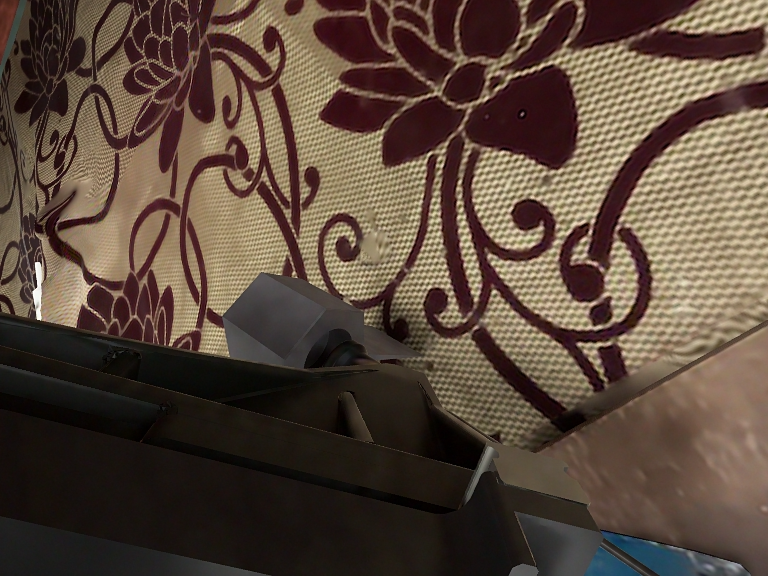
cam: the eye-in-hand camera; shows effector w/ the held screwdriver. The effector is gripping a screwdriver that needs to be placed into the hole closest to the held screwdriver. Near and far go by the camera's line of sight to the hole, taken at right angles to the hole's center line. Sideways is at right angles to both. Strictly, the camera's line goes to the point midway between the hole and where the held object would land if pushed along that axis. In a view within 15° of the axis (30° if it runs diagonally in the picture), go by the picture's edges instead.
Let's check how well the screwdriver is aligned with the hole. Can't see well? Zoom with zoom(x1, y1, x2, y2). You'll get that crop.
zoom(260, 290, 370, 400)
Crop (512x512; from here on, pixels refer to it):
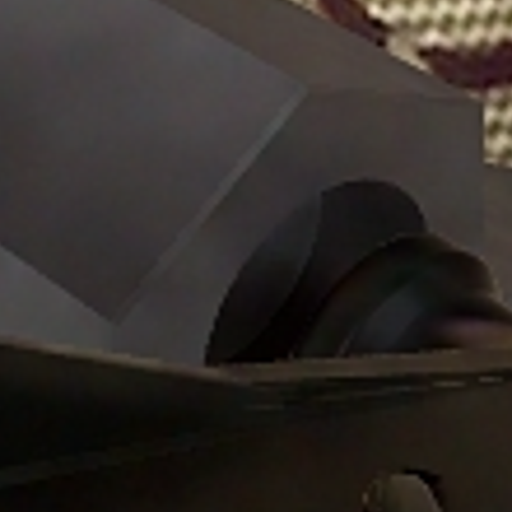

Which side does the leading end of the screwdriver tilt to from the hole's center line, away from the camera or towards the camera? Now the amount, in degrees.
towards, 4°

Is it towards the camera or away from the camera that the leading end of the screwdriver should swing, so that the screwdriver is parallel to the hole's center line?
away
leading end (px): (369, 342)
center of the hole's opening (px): (320, 319)
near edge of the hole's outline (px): (240, 268)
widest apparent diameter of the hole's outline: 312 px
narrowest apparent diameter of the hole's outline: 179 px
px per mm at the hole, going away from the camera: 8.3
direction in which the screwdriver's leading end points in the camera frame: [-0.76, -0.40, 0.51]
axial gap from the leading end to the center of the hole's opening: 5 mm
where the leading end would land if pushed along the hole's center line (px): (323, 312)
